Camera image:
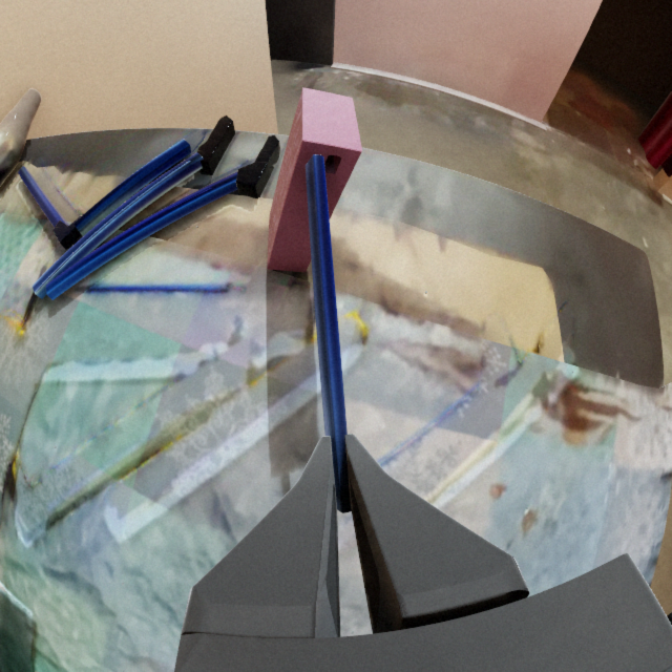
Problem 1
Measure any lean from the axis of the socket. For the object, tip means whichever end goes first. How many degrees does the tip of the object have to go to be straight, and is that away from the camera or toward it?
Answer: 14°, away from the camera
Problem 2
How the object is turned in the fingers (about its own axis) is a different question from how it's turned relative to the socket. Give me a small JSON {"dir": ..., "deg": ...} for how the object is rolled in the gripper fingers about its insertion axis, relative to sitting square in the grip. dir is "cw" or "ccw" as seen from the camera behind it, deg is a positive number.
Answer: {"dir": "cw", "deg": 26}
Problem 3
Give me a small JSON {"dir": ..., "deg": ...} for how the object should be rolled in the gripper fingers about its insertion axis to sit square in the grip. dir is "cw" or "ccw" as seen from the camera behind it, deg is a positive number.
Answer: {"dir": "ccw", "deg": 26}
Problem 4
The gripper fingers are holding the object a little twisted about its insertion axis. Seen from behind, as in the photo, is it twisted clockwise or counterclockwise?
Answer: Clockwise
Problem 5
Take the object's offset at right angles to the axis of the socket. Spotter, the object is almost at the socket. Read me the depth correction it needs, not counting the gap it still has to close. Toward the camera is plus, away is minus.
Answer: -6.7 mm
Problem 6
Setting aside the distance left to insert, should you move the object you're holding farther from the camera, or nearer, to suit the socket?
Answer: Farther
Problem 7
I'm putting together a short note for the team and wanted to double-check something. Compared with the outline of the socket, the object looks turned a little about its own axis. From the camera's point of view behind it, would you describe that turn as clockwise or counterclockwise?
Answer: Clockwise
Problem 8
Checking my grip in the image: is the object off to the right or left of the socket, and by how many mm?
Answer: Left, 6.8 mm
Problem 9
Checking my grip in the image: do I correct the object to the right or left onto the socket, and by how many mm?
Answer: Right, 6.8 mm
